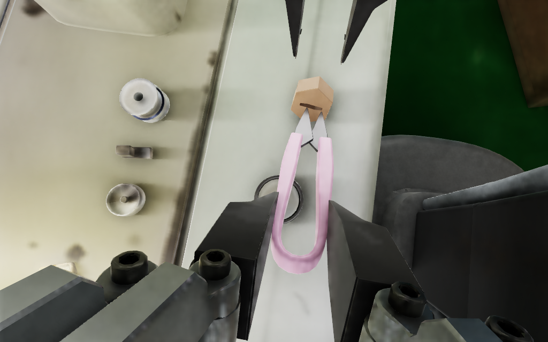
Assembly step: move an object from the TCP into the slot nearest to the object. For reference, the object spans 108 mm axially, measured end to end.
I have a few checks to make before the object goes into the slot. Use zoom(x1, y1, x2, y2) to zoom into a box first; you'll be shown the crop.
zoom(270, 80, 370, 180)
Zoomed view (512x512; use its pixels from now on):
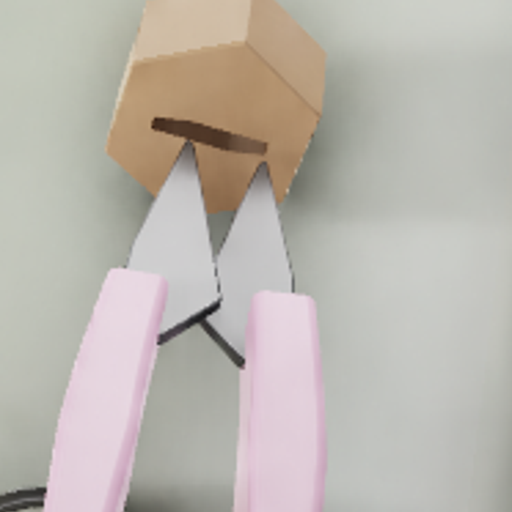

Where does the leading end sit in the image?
(226, 154)

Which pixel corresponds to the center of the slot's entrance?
(209, 136)

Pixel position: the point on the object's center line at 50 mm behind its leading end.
(192, 411)

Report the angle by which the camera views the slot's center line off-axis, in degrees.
35 degrees

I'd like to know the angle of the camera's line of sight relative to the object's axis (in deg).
29 degrees

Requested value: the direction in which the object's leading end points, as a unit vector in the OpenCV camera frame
[0.17, -0.65, 0.74]

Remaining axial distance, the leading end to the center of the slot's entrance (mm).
3.2 mm

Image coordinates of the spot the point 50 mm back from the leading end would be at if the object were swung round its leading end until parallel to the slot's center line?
(181, 454)

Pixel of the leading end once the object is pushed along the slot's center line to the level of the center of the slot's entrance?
(228, 139)

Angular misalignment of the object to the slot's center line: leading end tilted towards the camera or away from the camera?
Away

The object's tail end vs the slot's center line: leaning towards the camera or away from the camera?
Towards

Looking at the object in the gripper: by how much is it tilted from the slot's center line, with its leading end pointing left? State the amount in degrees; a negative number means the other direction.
0

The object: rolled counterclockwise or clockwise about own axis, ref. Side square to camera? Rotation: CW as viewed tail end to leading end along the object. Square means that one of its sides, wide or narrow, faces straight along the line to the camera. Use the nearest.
Clockwise

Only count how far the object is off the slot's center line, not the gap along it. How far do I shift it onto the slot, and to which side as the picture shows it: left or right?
2.3 mm to the left

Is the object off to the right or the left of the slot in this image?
The right

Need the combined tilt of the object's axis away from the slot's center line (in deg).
7 degrees
